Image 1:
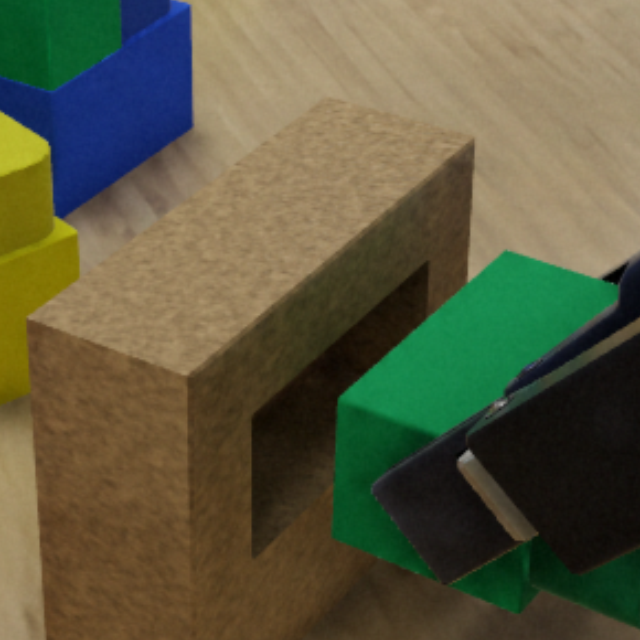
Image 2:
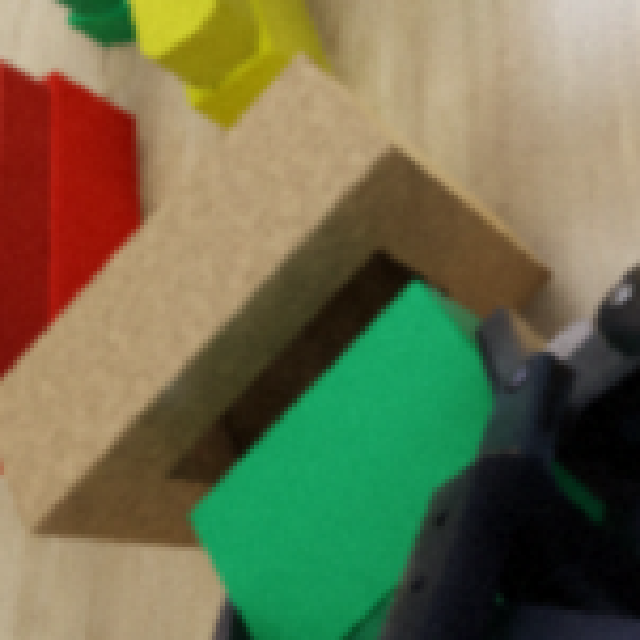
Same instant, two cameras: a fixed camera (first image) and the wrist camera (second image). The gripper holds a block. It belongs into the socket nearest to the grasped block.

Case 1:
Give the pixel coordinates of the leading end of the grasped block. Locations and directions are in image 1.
[421, 389]
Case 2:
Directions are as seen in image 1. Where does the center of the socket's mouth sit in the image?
[343, 405]
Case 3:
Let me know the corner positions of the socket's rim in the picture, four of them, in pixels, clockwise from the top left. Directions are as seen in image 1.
[251, 415], [429, 258], [422, 397], [251, 561]
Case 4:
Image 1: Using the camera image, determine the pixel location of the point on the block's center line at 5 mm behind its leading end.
[445, 398]
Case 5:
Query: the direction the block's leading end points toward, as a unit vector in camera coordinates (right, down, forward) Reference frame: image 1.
[-0.80, -0.30, 0.52]
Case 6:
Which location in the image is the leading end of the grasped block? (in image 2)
[342, 412]
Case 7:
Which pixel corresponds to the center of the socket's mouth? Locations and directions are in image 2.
[314, 380]
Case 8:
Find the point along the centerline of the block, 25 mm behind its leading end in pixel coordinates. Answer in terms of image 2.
[412, 512]
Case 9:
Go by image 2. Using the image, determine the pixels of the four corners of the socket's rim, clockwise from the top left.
[377, 248], [450, 292], [260, 493], [162, 477]
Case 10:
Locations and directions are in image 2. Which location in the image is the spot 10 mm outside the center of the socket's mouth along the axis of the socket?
[337, 413]
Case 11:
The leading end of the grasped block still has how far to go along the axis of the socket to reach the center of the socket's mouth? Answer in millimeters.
15 mm
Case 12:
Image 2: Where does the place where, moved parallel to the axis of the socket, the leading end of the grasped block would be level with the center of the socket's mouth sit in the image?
[307, 361]
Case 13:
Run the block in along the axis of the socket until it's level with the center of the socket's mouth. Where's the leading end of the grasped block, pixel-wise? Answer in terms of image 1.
[353, 366]
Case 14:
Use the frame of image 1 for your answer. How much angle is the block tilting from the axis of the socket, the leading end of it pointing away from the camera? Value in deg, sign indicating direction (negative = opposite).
-0.3
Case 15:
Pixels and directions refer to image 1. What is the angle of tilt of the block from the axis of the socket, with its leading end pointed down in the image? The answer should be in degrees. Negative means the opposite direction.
-0.9
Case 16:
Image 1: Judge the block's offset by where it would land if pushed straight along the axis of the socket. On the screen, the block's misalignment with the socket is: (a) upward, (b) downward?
(a) upward
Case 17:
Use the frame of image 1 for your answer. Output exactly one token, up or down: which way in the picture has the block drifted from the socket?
up
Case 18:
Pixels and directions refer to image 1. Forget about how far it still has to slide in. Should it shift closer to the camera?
No
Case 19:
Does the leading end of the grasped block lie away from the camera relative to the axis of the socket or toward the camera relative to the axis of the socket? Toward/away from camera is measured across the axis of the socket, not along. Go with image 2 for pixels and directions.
toward
